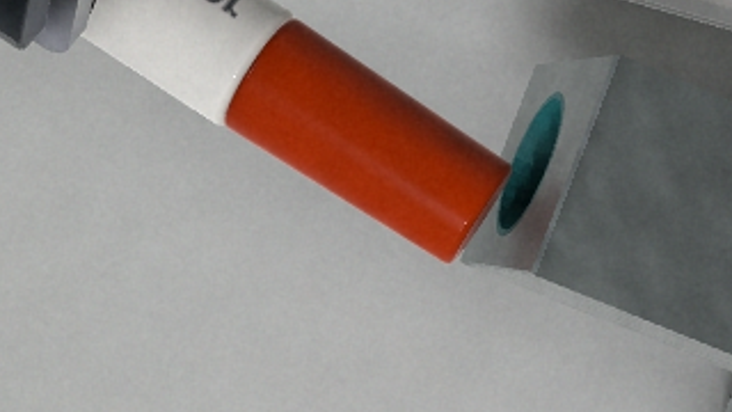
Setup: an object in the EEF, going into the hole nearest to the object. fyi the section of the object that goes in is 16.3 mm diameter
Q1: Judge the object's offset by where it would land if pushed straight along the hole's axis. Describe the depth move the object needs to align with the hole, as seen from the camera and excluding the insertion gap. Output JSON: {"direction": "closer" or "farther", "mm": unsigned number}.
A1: {"direction": "farther", "mm": 8.9}
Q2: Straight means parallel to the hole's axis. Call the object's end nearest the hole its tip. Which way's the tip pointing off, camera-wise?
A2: Toward the camera.
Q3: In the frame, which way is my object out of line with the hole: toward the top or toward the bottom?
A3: bottom
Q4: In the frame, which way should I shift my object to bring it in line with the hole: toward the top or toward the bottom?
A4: top
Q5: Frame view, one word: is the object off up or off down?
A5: down
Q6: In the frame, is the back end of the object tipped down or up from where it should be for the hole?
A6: up
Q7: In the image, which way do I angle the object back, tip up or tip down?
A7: Tip up
